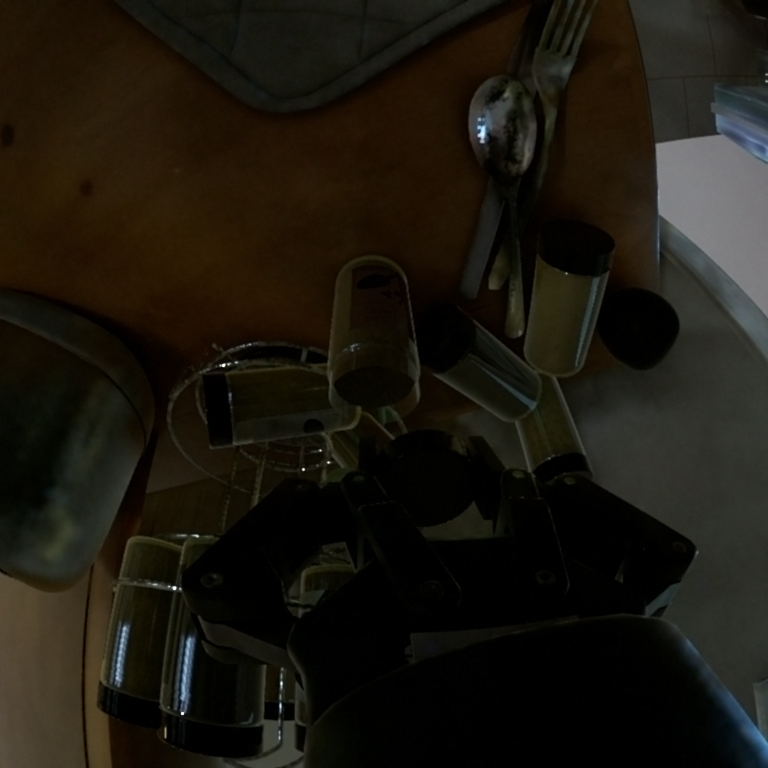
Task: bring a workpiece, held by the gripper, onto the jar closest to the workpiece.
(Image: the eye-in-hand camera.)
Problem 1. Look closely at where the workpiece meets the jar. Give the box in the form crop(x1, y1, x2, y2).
crop(320, 300, 590, 570)
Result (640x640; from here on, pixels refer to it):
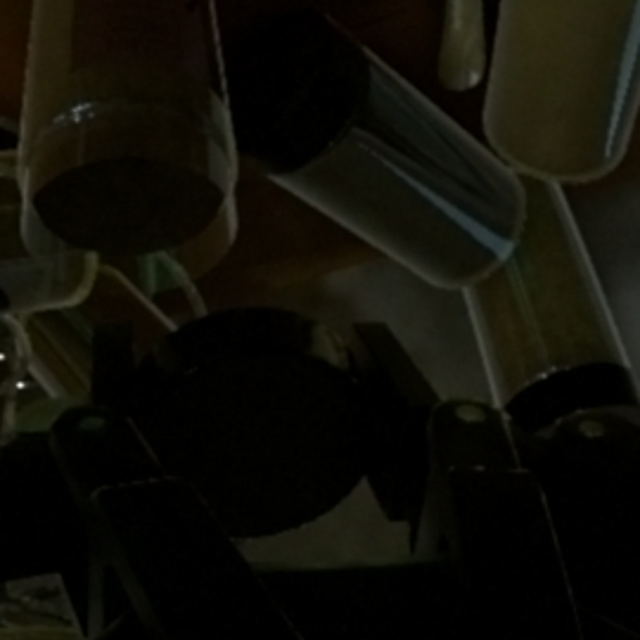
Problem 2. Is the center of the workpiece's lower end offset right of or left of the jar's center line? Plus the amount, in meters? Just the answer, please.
right, 0.0188 m
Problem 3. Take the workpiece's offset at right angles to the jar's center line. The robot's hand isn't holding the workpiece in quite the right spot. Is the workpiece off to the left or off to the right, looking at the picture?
It's off to the right.
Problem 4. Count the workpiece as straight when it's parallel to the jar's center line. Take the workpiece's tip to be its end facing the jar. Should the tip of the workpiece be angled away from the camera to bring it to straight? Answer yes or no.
no
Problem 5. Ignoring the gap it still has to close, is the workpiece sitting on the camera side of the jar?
No
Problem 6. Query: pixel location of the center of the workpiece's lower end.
(244, 406)
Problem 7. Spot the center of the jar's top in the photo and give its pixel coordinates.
(128, 196)
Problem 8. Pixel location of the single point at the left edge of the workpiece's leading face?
(125, 417)
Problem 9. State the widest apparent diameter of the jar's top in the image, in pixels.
194 px
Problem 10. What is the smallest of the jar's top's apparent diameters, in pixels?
130 px
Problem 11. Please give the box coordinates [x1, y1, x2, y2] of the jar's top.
[31, 125, 225, 256]
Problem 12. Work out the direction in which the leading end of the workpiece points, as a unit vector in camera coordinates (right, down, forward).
[-0.03, -0.44, 0.90]
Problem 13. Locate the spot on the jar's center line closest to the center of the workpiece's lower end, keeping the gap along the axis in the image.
(133, 362)
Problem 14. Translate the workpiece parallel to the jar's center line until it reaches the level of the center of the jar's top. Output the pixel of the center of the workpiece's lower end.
(226, 248)
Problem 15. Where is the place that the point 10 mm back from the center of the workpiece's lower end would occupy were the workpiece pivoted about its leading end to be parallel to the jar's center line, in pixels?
(250, 455)
